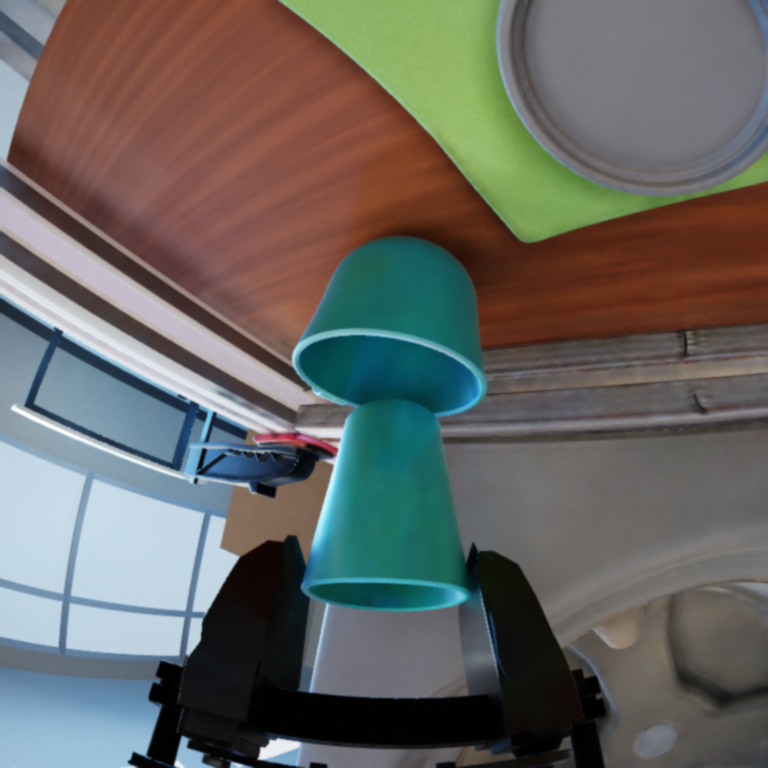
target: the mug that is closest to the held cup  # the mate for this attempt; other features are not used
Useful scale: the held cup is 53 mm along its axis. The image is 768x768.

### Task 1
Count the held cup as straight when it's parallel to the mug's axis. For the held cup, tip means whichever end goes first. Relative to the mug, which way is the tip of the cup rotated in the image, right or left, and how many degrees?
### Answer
Left, 6 degrees
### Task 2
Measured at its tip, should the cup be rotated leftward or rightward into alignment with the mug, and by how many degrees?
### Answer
Rightward, 6°
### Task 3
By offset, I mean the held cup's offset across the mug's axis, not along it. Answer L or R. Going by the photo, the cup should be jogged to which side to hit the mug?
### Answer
L
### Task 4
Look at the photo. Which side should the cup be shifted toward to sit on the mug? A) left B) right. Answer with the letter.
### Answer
A
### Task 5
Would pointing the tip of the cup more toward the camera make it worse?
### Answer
No
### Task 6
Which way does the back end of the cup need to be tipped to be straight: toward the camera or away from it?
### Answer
The back end needs to be tipped away from the camera.
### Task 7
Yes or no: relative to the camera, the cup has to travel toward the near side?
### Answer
Yes
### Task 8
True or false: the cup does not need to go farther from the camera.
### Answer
True
